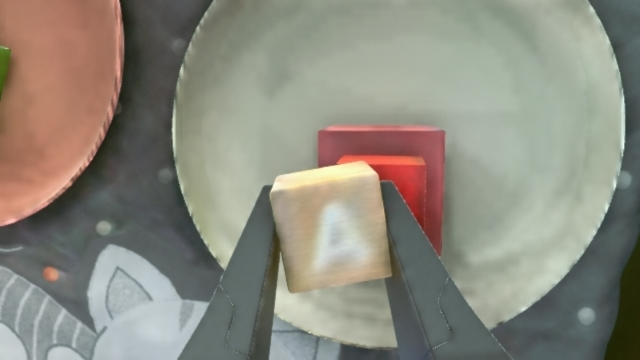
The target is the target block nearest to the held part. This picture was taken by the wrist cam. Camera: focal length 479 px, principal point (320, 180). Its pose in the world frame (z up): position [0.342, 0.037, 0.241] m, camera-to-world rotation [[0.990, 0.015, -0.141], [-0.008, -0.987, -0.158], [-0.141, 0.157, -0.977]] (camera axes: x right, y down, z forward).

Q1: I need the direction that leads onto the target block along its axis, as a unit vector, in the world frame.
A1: [0.00, 0.00, -1.00]
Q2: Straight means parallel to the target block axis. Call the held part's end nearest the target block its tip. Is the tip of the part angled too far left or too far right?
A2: Too far left
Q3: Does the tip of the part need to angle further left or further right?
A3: Further right
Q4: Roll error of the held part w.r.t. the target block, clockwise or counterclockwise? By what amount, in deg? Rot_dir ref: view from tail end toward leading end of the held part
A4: 9° counterclockwise
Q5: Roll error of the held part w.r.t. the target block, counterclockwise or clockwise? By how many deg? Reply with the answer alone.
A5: 9° counterclockwise
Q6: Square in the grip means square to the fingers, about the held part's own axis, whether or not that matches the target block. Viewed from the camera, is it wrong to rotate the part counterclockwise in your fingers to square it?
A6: Yes
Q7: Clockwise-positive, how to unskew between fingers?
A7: +8°
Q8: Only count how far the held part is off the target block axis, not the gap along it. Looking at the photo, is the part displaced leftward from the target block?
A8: Yes
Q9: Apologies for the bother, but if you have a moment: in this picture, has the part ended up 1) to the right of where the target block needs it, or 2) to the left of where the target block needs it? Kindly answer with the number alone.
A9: 2
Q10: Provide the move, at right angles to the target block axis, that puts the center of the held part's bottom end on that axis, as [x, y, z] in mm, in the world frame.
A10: [16.5, -0.2, 0.0]
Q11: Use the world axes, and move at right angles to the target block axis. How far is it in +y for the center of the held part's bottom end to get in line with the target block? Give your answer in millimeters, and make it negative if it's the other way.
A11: -0.2
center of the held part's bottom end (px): (328, 211)
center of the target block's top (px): (379, 208)
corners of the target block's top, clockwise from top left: (334, 163), (426, 164), (424, 253), (335, 250)
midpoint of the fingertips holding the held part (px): (321, 191)
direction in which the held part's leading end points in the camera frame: [-0.03, -0.15, 0.99]
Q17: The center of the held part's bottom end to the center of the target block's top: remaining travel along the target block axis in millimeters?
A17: Can't tell exactly from nearly end-on: roughly 3 to 20 mm. A side view would help.
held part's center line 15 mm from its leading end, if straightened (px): (321, 222)
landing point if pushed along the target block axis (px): (330, 206)
